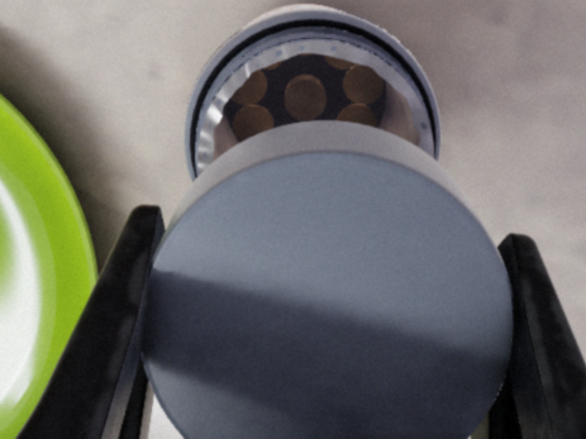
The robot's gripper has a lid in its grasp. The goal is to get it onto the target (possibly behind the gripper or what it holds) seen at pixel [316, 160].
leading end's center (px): (324, 281)
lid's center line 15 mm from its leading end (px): (326, 325)
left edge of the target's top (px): (196, 160)
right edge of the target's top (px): (436, 159)
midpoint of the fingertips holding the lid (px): (330, 239)
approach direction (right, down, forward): [-0.04, -0.16, 0.99]
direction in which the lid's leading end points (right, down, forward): [-0.01, -0.22, 0.98]

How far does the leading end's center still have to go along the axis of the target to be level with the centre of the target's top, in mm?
Unclear when looking along the axis: about 17 to 33 mm. A side view would help.
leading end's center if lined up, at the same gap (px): (321, 187)

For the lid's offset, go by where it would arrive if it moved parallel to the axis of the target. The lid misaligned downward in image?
Yes

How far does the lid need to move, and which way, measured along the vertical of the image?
14.3 mm toward the top

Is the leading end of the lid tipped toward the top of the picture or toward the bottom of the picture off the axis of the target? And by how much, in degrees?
up, 3 deg

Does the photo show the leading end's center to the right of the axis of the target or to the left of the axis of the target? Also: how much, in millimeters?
right, 0.5 mm

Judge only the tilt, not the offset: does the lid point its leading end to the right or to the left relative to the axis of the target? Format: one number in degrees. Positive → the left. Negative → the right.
-1
